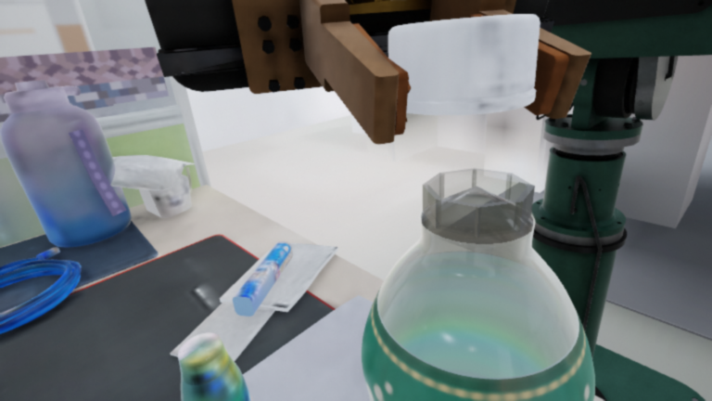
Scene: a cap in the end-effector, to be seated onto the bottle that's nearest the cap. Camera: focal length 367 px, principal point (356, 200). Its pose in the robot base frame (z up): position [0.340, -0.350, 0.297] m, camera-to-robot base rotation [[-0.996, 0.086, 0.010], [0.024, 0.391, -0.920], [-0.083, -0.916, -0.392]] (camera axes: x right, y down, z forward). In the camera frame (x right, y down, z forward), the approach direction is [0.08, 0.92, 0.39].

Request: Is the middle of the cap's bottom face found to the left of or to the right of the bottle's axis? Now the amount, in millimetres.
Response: Left, 4.8 mm

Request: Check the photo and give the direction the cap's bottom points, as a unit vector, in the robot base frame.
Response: [0.01, 0.00, -1.00]

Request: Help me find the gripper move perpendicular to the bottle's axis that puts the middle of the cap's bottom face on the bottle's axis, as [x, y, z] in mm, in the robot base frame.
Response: [-4.8, 0.8, 0.0]

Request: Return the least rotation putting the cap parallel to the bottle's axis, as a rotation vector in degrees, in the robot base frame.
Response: [0, 1, 0]
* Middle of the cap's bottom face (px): (457, 102)
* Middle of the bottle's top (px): (476, 185)
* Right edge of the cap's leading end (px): (534, 100)
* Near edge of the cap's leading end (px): (454, 116)
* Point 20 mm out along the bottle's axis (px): (480, 98)
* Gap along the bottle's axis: 19.6 mm
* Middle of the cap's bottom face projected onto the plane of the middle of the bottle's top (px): (455, 185)
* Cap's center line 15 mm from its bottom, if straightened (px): (459, 26)
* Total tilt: 0.5°
